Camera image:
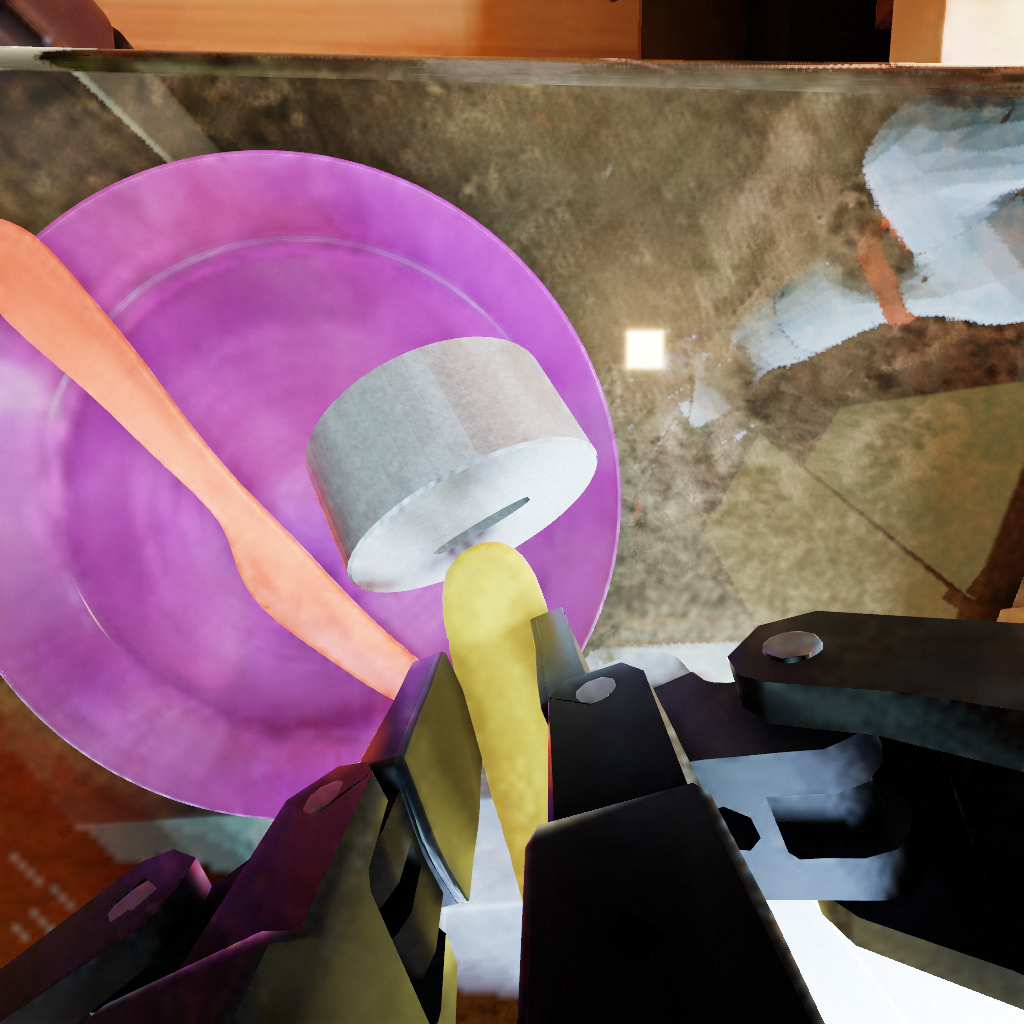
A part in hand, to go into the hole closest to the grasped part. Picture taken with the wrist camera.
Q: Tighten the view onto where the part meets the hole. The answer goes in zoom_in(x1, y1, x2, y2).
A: zoom_in(330, 370, 820, 860)
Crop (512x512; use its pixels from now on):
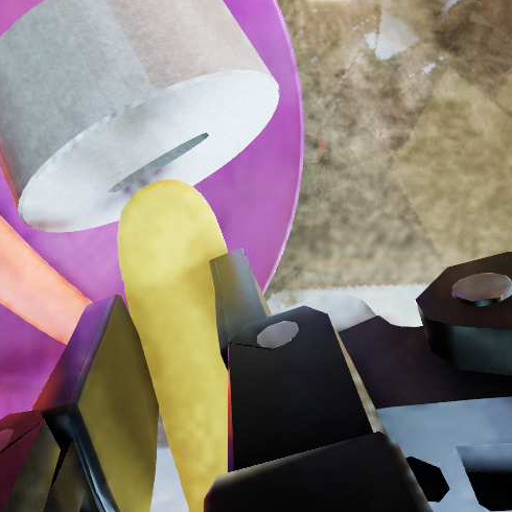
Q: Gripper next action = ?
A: Tilt the part's tail end 11 degrees to the right, pivoting on its leading end. Move the part 3.0 mm to the right and 5.7 mm nearer to the camera. Then slide it straight in.
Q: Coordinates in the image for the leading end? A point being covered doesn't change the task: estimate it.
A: [152, 182]
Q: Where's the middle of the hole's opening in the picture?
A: [158, 163]
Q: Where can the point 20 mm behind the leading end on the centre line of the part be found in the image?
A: [178, 274]
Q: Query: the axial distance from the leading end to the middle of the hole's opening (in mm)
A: 1.3 mm
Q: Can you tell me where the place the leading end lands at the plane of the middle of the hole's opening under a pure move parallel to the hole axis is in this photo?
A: [149, 177]
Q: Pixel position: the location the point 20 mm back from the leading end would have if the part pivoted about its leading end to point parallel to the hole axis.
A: [195, 267]
